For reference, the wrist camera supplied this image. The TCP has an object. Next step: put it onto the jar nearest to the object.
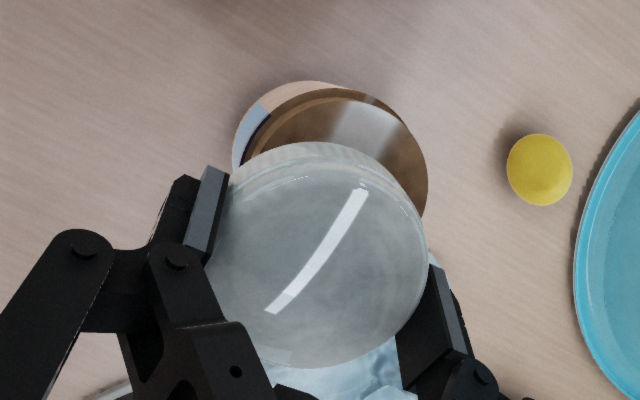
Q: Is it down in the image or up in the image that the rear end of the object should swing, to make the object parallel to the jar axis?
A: Up
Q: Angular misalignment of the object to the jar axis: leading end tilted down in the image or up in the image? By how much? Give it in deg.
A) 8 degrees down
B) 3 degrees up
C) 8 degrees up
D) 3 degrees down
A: C
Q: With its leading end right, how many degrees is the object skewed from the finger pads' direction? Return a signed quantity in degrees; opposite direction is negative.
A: 0
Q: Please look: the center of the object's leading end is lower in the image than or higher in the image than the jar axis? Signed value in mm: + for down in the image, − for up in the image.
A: 14.7
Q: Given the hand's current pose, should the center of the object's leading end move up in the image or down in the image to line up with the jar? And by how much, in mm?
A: 14.7 mm up
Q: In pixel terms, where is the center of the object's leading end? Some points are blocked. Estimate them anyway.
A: x=309, y=242
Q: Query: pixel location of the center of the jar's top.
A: x=341, y=193
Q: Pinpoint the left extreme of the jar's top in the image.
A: x=248, y=198
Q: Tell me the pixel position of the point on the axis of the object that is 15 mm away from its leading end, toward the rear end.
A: x=315, y=266
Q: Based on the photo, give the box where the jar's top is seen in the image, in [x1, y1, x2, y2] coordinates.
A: [249, 100, 428, 278]
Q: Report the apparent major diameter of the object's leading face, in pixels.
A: 213
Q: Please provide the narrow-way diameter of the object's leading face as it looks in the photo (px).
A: 186
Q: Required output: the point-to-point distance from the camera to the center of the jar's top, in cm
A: 17.9 cm
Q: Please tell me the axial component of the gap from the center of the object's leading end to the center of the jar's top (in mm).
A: 5.7
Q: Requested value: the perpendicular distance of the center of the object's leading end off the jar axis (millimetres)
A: 19.1
